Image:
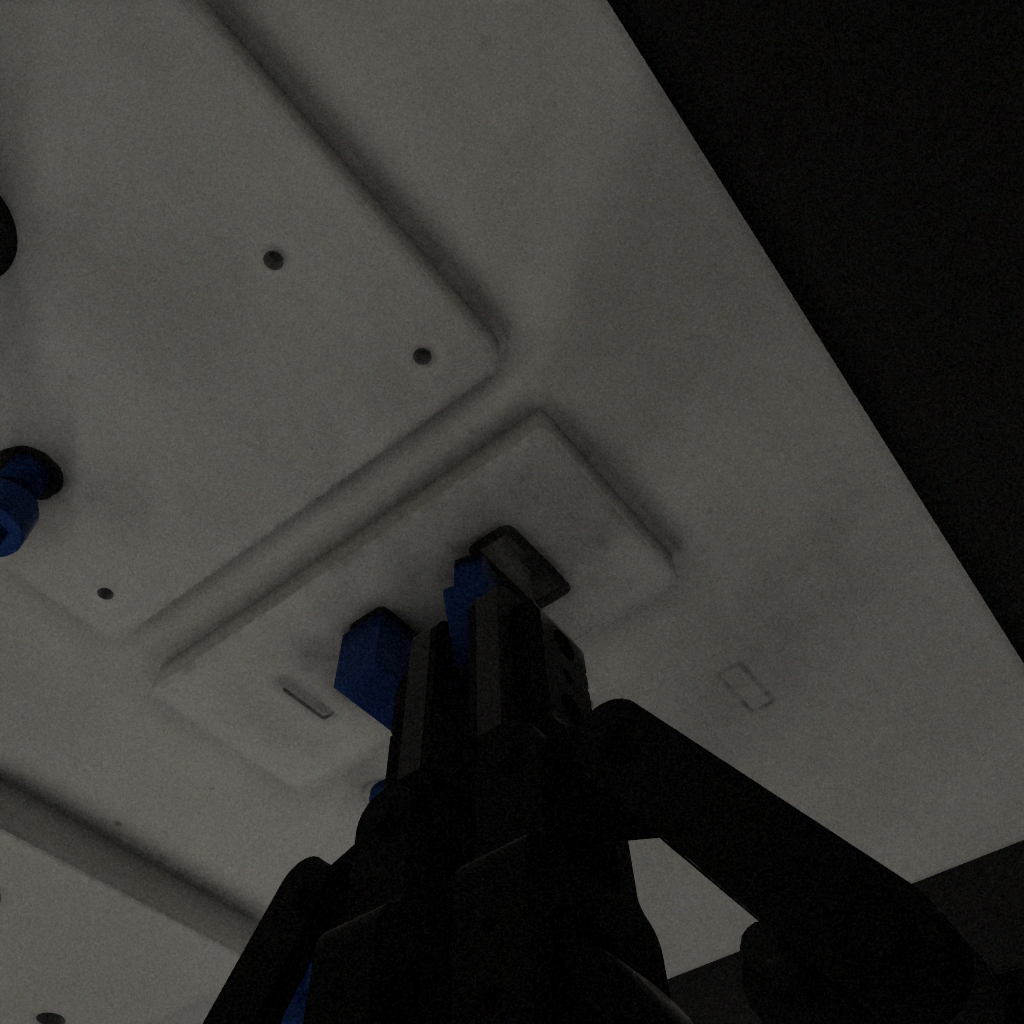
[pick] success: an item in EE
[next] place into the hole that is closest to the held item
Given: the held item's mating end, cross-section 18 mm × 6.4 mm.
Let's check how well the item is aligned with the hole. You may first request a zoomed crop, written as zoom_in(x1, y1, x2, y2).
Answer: zoom_in(360, 500, 610, 750)
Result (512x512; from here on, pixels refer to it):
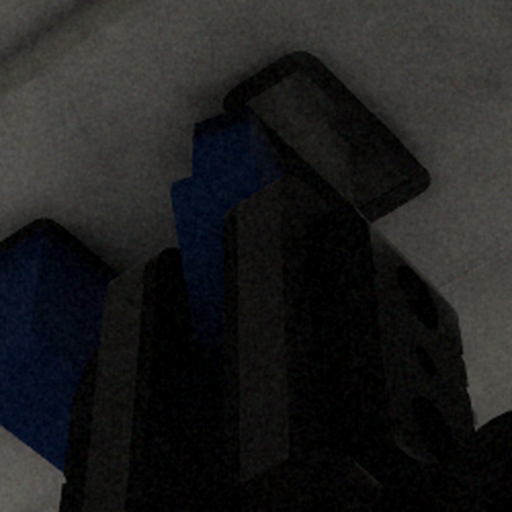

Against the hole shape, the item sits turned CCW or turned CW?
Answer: CW

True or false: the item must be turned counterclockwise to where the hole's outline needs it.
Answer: True

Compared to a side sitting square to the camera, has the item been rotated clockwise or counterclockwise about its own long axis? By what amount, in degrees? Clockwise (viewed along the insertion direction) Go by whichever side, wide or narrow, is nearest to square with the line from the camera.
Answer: Counterclockwise, 23.6°

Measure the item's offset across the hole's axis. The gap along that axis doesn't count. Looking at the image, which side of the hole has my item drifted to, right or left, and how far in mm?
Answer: Left, 7.7 mm

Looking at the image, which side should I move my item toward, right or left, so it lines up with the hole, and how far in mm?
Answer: Right, 7.7 mm

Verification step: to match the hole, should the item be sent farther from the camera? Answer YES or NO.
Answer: NO
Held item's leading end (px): [257, 173]
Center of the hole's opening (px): [329, 142]
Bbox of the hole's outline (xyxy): [243, 67, 412, 213]
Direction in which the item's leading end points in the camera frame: [-0.03, -0.59, 0.80]

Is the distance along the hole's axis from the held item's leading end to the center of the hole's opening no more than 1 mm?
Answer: Yes
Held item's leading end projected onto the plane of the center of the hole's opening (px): [257, 171]
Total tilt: 0.5°
